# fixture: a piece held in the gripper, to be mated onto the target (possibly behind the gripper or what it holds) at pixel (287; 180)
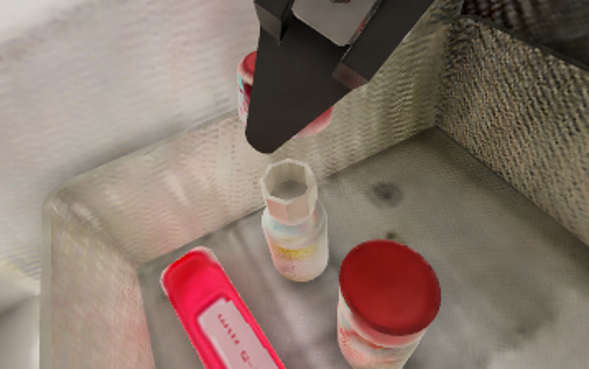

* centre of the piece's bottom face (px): (284, 113)
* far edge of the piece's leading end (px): (279, 92)
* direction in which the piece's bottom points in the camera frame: [-0.02, 0.80, 0.60]
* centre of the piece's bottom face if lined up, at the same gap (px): (276, 112)
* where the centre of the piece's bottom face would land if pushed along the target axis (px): (294, 181)
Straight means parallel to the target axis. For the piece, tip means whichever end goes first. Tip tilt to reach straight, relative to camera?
11° away from the camera.
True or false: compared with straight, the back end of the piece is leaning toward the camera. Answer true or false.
false
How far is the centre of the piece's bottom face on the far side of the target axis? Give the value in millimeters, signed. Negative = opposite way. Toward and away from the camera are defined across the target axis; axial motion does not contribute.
-0.8
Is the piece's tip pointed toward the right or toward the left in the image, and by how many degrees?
Toward the left, 11°
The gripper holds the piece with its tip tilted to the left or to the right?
The tip is tilted to the left.
